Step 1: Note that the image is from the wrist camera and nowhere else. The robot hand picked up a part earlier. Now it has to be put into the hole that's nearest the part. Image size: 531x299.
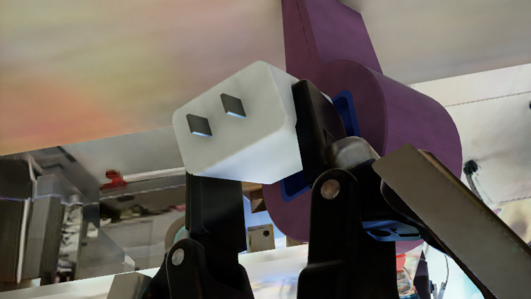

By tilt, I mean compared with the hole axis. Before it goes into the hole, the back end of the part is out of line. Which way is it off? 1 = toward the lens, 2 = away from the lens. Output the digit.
1
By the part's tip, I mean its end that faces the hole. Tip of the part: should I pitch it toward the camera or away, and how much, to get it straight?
Toward, 27.0°
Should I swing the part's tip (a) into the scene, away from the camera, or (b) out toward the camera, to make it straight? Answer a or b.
b
